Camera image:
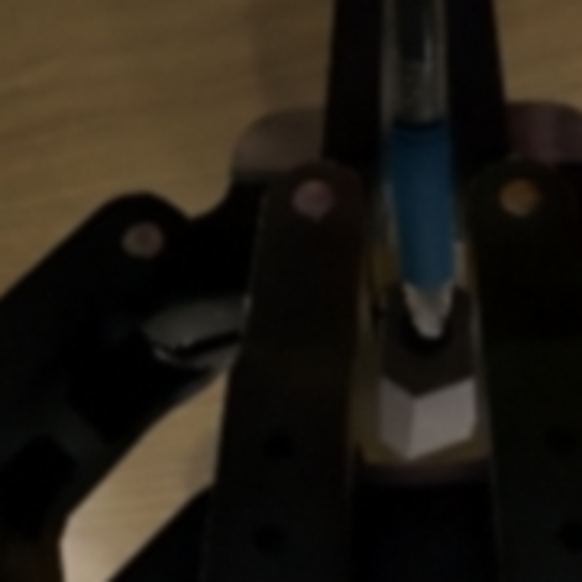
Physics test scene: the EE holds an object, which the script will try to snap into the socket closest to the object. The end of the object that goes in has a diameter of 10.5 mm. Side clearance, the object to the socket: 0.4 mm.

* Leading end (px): [430, 330]
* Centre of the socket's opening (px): [425, 331]
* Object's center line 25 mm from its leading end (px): [427, 240]
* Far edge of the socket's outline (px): [428, 308]
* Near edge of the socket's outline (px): [422, 355]
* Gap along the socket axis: 10.8 mm
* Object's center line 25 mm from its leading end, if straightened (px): [438, 268]
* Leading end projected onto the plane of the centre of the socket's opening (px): [427, 352]
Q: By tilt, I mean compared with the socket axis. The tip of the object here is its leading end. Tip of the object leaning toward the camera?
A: Yes
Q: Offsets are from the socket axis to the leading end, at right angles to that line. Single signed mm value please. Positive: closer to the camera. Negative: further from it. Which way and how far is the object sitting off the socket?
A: 4.9
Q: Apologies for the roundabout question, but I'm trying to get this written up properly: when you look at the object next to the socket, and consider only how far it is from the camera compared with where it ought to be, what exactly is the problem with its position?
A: It's too close to the camera
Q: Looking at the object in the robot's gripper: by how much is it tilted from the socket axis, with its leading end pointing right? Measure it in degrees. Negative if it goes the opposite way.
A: 6
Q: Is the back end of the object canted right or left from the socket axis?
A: Left
